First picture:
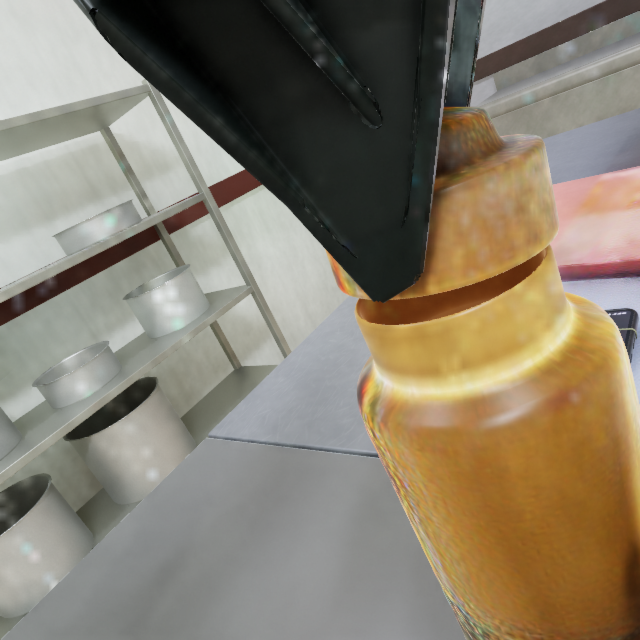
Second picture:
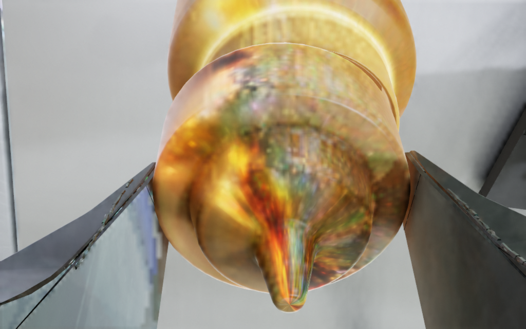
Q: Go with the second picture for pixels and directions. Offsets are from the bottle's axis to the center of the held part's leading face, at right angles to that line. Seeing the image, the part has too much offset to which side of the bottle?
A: The left
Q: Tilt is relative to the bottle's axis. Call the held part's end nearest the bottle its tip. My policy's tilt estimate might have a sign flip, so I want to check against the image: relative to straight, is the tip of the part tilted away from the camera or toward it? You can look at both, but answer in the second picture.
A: The tip is tilted away from the camera.
